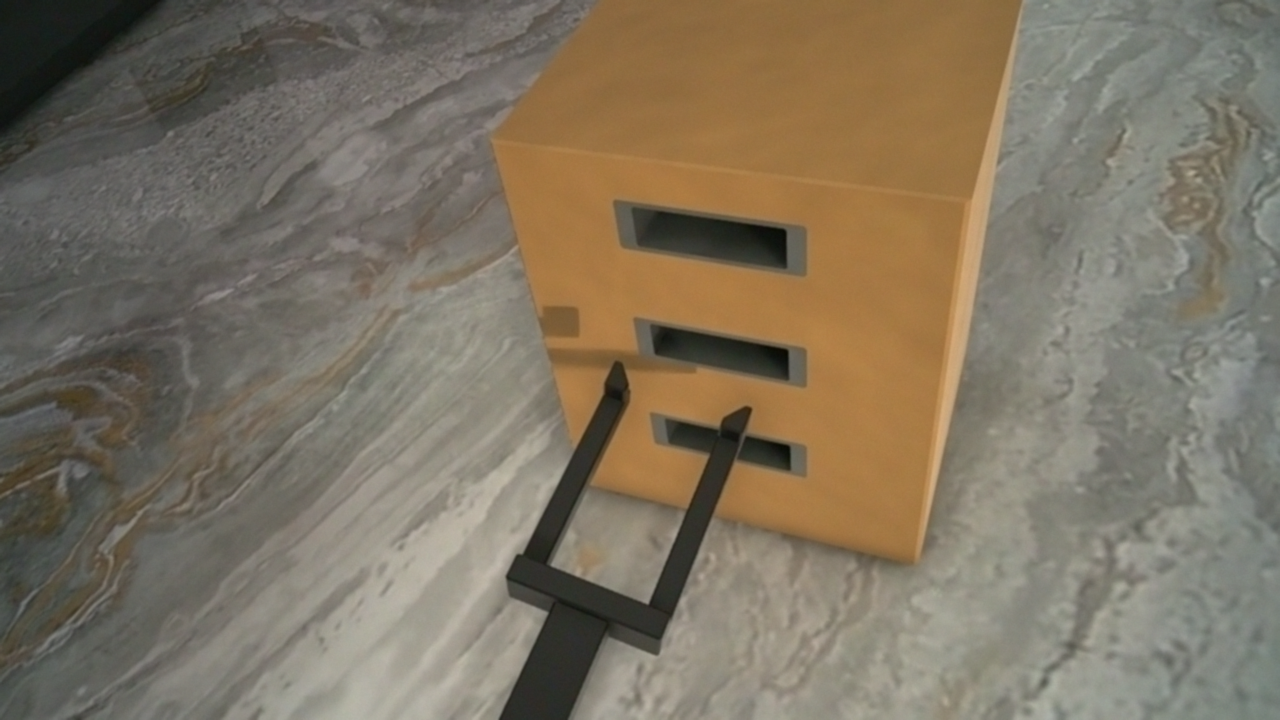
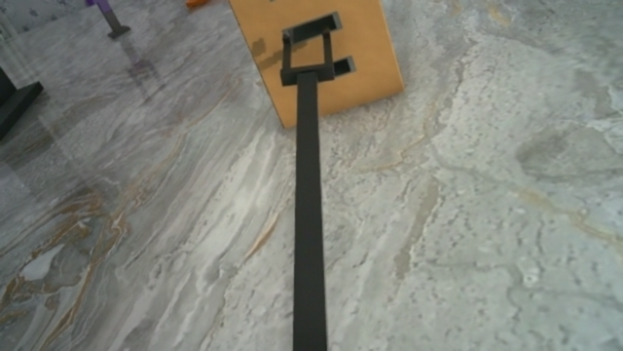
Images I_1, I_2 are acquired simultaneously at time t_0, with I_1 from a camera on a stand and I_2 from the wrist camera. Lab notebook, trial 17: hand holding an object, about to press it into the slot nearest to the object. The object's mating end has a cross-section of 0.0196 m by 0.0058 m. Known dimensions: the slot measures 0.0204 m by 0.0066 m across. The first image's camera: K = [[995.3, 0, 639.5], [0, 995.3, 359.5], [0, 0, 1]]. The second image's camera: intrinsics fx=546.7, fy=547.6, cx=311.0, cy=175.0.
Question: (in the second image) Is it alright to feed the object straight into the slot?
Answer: Not yet. Swing the object's tail end 5° towards the camera, pivoting on its leading end. Roll it 12° counterclockwise, as seen from its tail end. Shift the object 0.23 cm right. Then slide it straight in.
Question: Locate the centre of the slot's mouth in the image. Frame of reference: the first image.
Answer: (718, 352)
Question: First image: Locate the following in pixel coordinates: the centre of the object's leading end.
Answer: (682, 394)
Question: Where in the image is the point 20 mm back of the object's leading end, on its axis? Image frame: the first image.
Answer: (626, 517)
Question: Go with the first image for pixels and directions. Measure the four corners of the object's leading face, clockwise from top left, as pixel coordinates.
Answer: (615, 358), (753, 406), (747, 429), (614, 382)
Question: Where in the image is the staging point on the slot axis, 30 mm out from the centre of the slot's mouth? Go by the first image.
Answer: (643, 522)
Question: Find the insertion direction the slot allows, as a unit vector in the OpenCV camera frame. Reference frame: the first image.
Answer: [0.36, -0.70, 0.61]
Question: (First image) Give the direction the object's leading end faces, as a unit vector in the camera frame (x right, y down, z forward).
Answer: [0.37, -0.75, 0.55]
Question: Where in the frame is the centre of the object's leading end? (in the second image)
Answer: (306, 37)
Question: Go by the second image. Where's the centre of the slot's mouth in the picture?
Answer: (312, 29)
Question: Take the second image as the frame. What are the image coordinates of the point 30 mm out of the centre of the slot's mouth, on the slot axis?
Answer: (312, 56)
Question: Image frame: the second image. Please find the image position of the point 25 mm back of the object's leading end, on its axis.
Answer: (307, 65)
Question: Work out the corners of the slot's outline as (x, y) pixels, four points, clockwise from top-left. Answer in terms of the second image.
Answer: (287, 30), (332, 14), (337, 28), (292, 43)
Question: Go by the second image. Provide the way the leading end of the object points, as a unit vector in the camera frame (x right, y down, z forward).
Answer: [-0.01, -0.63, 0.78]
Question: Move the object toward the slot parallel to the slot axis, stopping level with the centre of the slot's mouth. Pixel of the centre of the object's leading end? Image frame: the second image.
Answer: (306, 29)
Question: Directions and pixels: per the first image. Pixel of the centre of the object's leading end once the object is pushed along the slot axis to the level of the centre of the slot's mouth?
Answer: (704, 345)
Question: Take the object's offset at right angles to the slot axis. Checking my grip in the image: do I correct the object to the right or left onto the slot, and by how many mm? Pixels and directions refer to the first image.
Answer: Right, 2.3 mm
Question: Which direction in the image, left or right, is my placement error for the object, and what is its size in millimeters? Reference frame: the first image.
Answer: Left, 2.3 mm
